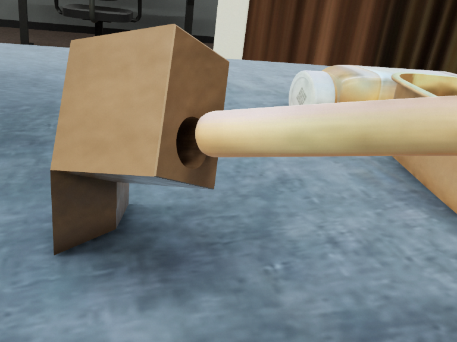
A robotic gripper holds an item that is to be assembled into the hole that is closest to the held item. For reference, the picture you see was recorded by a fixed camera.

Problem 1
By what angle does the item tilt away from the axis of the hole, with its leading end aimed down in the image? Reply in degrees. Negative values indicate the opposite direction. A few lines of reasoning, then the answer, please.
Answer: Leading end at (203, 134)
50 mm back along its center line: (352, 130)
If it were straight, that would be at (352, 134)
The difference has a component of 4.7 px up in the image
At about 3.64 px/mm, that's 4.7 / 3.64 = 1.3 mm
Its tail end leans asin(1.3 / 50) = 1° that way, so its leading end points down in the image
So: 1
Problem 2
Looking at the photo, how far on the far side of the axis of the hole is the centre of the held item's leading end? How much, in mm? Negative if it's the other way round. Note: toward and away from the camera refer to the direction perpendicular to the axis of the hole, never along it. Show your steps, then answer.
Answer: Leading end at (203, 134), hole at (193, 143)
Gap along the axis ≈ 1.5 mm
Pushed straight in, it lands at (199, 134)
Its miss has a component of 6.4 px away from the camera
Scale that way ≈ 1.78 px/mm
Offset = 6.4 / 1.78 = 3.6 mm
So: 3.6
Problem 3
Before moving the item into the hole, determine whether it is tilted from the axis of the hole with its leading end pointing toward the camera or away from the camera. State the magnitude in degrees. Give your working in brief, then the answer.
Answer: If it were straight, the item would be seen about 55° from end-on
It's seen about 55° from end-on
Its tail end leans 55 - 55 = 0°
So: 0 deg
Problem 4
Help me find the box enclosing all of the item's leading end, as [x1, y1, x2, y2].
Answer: [191, 115, 213, 154]
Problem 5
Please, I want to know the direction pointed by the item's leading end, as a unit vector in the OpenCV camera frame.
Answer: [-0.85, -0.02, 0.52]
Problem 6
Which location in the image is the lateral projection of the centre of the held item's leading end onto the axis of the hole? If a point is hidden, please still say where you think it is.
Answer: (196, 143)
